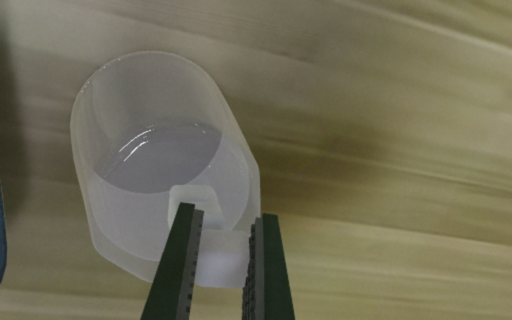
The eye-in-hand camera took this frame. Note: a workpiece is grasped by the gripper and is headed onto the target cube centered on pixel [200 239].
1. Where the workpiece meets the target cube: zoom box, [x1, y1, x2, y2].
[130, 170, 280, 320]
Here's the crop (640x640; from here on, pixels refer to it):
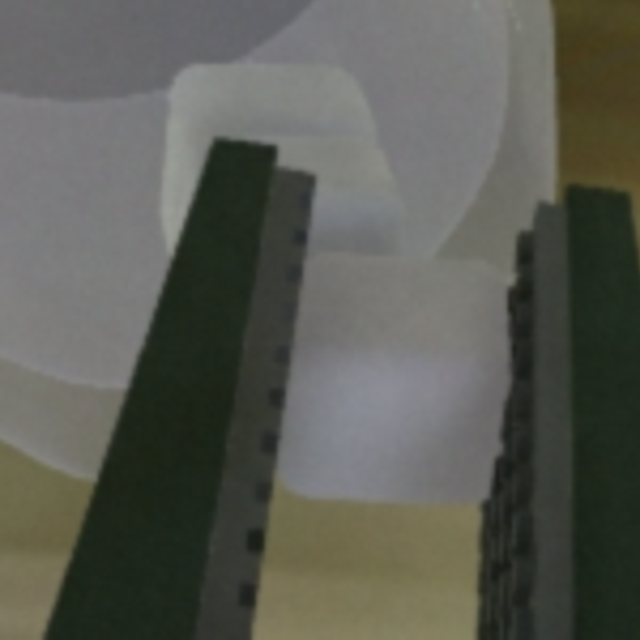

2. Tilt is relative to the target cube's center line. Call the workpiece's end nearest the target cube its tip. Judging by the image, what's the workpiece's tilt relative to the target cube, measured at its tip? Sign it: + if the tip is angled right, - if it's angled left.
14°

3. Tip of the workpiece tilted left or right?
Right

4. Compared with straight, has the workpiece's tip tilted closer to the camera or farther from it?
Farther from the camera.

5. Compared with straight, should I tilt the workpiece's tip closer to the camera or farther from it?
Closer to the camera.

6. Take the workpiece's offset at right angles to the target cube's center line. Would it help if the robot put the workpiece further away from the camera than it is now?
No

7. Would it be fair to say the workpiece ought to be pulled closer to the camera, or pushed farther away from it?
pulled

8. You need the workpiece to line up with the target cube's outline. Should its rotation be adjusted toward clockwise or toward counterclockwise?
It should be adjusted toward clockwise.

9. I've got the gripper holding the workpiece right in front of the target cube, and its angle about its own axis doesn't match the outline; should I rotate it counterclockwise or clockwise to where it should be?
Rotate it 5° clockwise.
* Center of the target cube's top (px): (302, 295)
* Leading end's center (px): (398, 317)
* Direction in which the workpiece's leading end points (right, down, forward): [-0.02, -0.38, 0.92]
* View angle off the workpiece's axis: 31°
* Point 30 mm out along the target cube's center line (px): (387, 529)
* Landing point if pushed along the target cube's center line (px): (385, 286)
